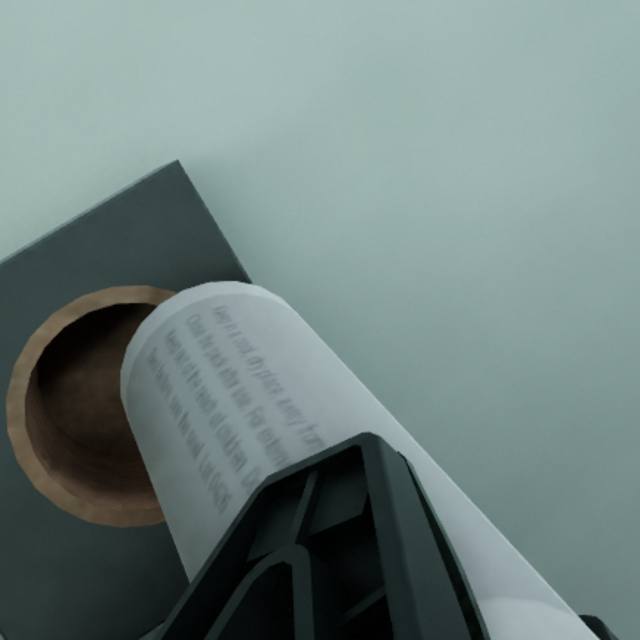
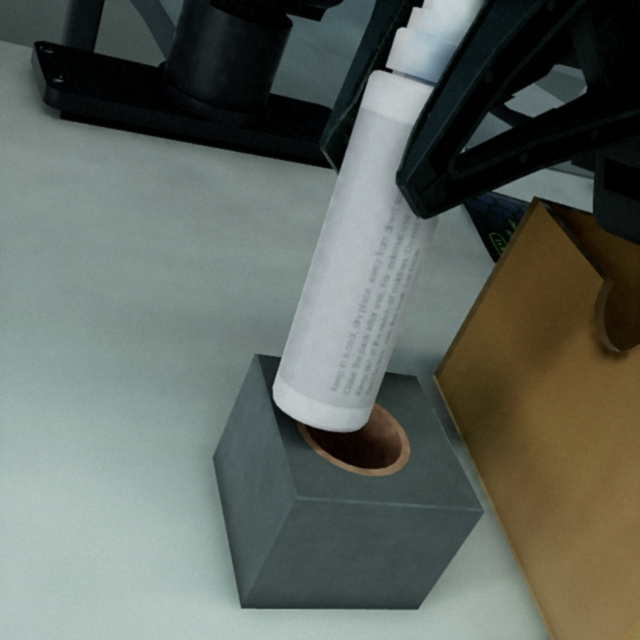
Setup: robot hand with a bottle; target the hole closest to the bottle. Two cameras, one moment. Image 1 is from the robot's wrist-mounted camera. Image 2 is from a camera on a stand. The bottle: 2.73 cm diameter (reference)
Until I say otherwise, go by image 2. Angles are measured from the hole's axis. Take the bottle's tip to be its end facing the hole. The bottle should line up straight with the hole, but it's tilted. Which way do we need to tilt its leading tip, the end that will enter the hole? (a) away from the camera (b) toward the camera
a

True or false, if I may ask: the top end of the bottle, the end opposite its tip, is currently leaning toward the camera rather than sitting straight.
False

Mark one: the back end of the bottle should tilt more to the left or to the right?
right

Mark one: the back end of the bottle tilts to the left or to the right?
left

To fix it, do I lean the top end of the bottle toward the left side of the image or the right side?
Right side

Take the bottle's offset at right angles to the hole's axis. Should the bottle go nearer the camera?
No

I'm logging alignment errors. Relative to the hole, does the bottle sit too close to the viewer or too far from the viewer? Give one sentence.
It sits too close to the viewer.

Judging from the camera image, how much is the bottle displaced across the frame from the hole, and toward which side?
11.0 mm toward the left

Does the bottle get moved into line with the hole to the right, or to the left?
right
